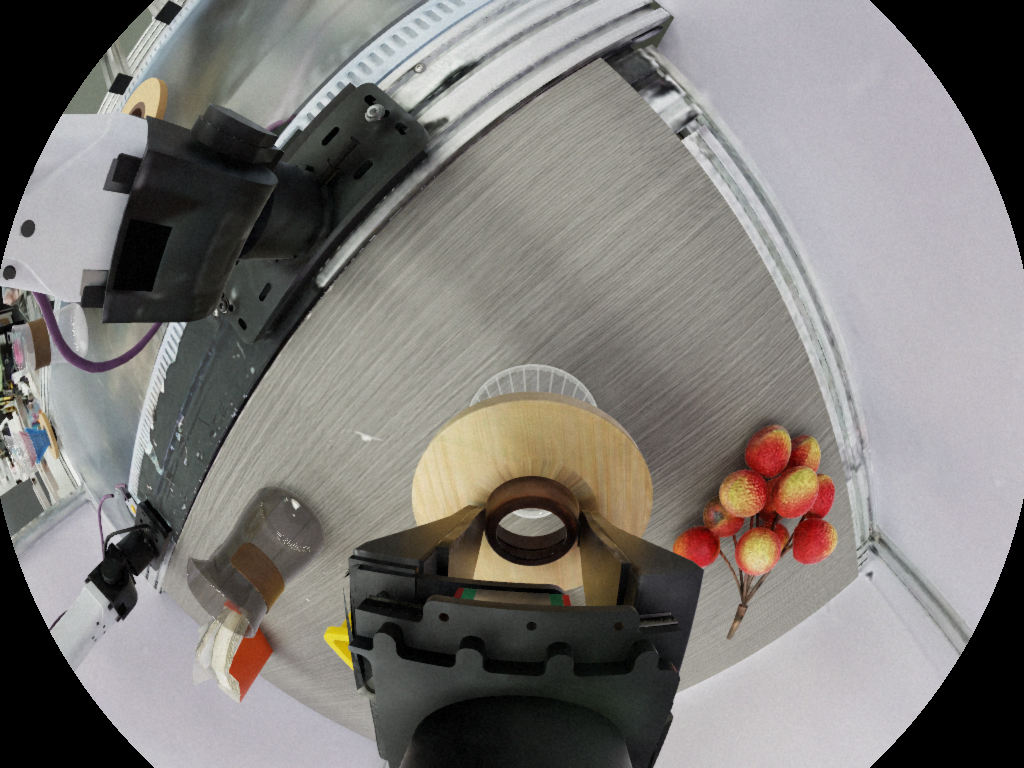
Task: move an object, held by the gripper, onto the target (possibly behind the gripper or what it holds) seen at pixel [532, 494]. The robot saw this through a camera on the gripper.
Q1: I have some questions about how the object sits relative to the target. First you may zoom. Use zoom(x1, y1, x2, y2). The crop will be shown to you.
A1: zoom(400, 330, 800, 730)
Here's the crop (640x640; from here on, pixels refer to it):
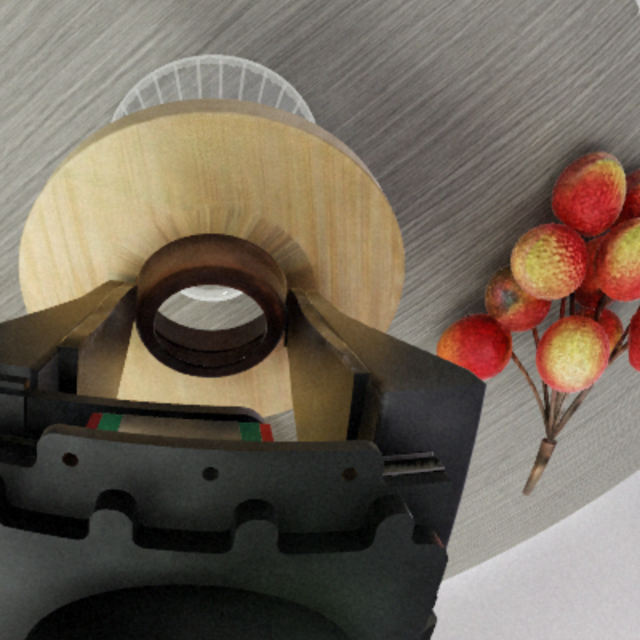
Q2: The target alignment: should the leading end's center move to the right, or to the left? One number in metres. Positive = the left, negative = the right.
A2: -0.0003
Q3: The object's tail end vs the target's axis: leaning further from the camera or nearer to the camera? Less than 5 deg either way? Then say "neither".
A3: neither
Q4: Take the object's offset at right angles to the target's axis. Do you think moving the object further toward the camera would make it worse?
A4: No
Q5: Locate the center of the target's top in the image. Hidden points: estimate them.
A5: [212, 262]
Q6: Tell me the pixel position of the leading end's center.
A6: [211, 275]
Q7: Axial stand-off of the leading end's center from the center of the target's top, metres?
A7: 0.0016 m
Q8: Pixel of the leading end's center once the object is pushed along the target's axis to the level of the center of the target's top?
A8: [211, 272]
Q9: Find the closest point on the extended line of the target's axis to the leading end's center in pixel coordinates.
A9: [212, 265]
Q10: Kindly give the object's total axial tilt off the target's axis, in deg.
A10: 1
